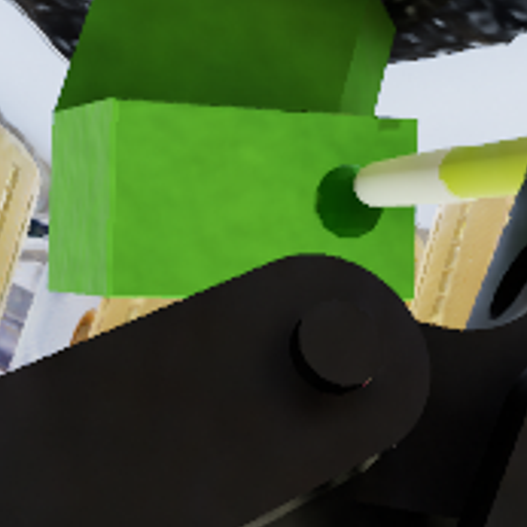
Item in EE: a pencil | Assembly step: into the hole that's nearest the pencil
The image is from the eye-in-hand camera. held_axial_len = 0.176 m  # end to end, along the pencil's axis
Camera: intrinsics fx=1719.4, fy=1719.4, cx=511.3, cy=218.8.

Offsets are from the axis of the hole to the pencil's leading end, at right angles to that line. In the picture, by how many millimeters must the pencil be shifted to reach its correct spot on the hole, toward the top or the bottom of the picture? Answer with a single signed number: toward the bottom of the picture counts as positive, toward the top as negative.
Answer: +2.6 mm
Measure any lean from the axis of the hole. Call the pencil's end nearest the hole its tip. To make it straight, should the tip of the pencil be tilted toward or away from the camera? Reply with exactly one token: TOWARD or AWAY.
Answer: TOWARD
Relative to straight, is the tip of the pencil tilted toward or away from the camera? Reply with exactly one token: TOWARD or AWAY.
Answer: AWAY
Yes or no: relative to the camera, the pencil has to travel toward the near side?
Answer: Yes
